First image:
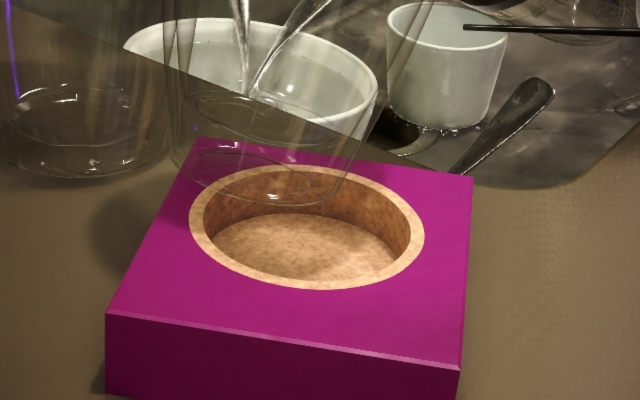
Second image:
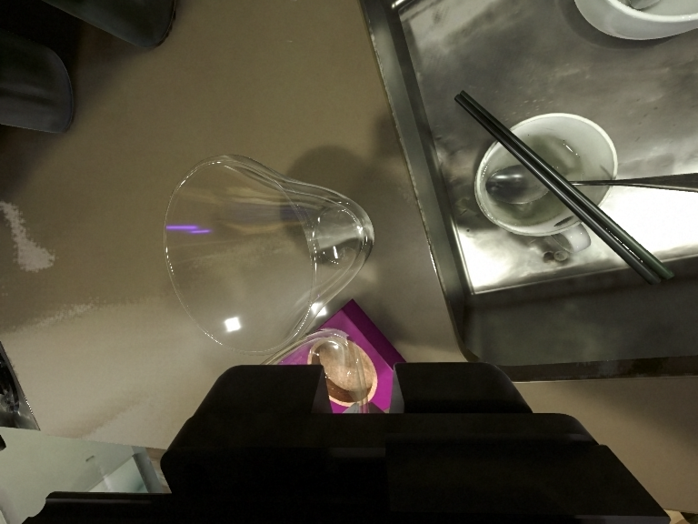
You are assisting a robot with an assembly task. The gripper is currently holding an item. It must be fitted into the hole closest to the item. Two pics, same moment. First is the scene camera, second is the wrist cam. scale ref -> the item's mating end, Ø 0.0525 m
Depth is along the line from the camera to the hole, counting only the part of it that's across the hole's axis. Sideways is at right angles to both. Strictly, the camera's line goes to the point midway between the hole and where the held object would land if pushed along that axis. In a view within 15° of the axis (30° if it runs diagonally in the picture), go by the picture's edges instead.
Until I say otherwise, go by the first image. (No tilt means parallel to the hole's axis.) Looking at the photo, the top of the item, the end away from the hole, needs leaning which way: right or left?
left
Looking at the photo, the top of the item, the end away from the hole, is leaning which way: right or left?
right
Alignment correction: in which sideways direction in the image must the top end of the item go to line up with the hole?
Left
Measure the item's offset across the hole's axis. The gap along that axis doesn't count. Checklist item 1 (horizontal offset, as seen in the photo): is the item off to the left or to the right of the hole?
Left
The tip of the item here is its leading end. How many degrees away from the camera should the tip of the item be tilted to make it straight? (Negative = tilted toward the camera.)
10°
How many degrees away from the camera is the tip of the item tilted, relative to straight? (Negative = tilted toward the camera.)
-10°
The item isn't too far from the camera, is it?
Yes, it is.
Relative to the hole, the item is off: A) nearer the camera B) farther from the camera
B
